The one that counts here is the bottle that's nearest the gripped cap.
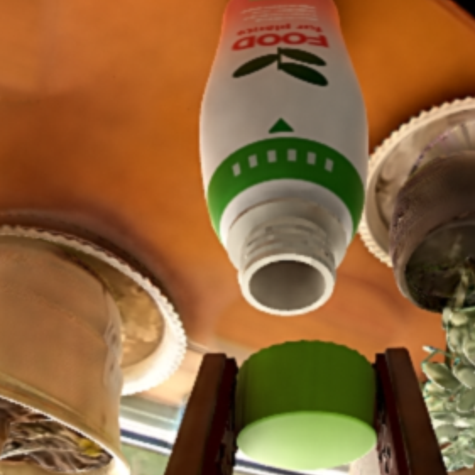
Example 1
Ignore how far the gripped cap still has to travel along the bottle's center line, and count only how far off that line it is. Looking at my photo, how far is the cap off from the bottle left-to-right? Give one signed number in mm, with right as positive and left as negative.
+3.9 mm

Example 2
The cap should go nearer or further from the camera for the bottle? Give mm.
Further, 1.7 mm.
